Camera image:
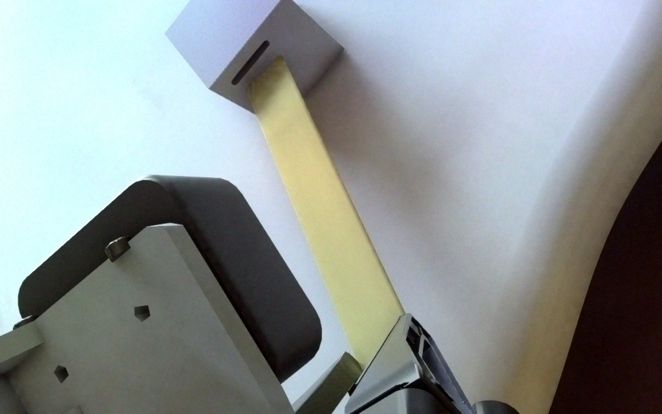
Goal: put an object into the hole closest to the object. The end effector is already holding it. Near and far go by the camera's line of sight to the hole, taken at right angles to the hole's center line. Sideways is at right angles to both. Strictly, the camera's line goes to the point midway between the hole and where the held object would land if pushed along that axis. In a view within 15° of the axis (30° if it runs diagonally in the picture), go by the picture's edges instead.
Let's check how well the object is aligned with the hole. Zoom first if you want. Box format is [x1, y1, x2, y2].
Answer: [150, 0, 390, 240]
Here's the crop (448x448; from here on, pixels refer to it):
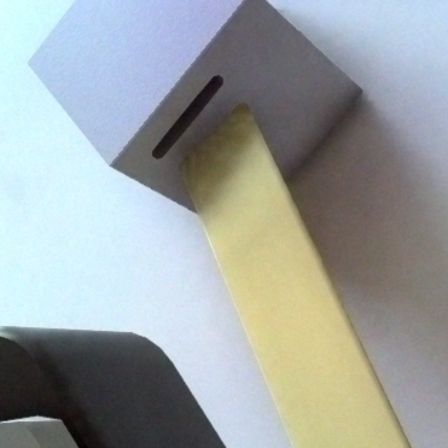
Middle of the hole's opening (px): x=187, y=117
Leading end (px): x=212, y=136
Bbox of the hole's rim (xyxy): [152, 74, 223, 159]
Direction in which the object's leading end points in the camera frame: [-0.36, -0.79, 0.50]
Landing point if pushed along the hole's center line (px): x=203, y=125
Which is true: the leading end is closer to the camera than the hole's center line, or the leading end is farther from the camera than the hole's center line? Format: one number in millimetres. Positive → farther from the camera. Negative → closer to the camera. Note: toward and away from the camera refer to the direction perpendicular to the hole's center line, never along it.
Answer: 6
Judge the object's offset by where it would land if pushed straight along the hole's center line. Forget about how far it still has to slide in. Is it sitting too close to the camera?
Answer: No
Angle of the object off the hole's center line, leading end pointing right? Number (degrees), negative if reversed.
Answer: 13
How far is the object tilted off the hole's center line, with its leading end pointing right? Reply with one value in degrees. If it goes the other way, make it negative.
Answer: 13
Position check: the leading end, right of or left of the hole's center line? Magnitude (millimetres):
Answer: 2 mm right
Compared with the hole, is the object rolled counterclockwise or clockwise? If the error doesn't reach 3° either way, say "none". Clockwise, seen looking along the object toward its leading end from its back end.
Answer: Counterclockwise
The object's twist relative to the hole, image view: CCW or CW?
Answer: CCW
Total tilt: 14°
